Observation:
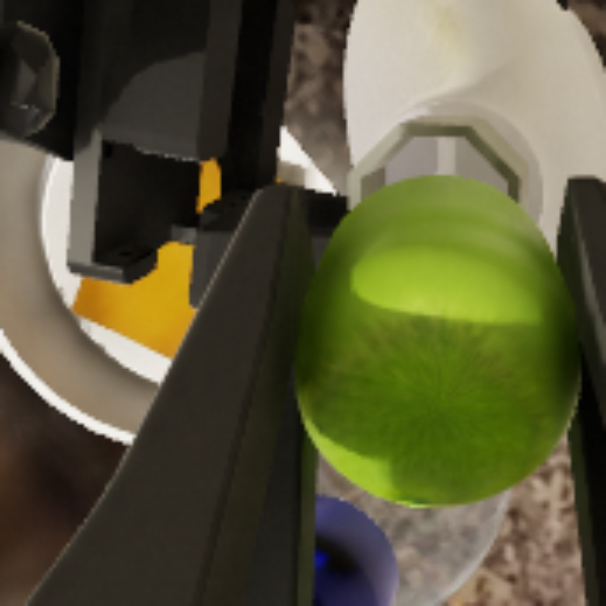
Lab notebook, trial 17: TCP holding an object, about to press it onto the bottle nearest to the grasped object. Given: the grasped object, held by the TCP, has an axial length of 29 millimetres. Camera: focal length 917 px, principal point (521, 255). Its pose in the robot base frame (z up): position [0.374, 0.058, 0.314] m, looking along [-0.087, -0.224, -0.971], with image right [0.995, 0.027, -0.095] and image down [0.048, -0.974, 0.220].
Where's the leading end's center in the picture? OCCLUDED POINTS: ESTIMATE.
(439, 290)
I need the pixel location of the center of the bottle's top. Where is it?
(433, 211)
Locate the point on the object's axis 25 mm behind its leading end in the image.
(440, 386)
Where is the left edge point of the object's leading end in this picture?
(318, 294)
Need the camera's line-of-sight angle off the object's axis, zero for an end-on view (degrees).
19 degrees
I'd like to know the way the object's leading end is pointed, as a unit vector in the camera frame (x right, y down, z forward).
[-0.09, -0.29, 0.95]
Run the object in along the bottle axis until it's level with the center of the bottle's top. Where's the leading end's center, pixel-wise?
(446, 279)
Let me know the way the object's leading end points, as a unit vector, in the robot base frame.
[-0.19, 0.07, -0.98]
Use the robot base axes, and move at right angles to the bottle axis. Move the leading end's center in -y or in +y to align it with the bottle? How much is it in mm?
+y, 8.0 mm
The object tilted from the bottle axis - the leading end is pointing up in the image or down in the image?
up
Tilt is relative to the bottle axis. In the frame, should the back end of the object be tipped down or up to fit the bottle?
up
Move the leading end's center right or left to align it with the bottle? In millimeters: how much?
left, 1.4 mm
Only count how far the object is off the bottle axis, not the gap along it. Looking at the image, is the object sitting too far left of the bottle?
No
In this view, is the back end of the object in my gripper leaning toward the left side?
No
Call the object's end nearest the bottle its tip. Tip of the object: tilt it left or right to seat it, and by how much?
Right by 11°
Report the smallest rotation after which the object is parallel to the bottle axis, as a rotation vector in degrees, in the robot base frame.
[-4, -11, 0]
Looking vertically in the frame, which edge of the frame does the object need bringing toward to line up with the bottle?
The top edge
